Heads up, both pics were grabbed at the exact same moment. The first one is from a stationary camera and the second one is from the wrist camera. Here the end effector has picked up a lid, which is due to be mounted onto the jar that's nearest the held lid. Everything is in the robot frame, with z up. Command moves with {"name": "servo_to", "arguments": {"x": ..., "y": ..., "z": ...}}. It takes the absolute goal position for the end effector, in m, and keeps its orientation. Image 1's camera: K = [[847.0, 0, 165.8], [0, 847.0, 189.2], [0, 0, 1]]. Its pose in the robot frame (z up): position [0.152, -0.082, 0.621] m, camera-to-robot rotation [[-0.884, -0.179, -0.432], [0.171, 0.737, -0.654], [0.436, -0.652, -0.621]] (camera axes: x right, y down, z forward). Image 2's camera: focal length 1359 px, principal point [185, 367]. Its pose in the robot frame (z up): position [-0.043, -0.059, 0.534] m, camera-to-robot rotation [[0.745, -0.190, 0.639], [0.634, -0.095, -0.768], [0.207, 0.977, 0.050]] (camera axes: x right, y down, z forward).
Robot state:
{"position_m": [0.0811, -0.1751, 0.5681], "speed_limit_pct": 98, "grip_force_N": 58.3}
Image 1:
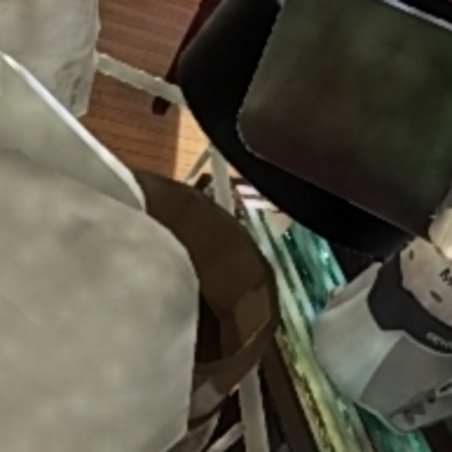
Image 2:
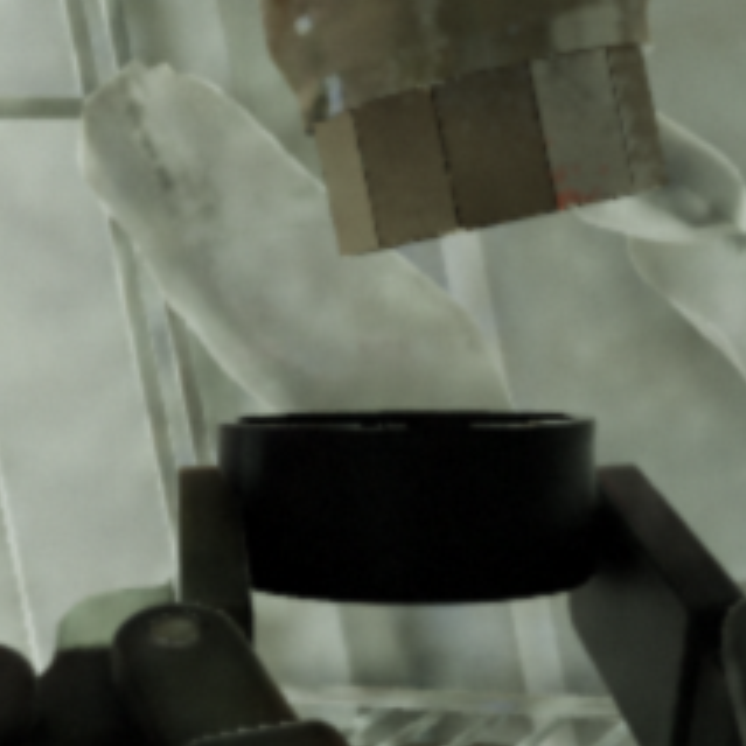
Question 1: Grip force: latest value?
58.3 N
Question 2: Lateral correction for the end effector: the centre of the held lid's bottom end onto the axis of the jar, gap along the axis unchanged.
{"name": "servo_to", "arguments": {"x": 0.0940, "y": -0.1652, "z": 0.5681}}
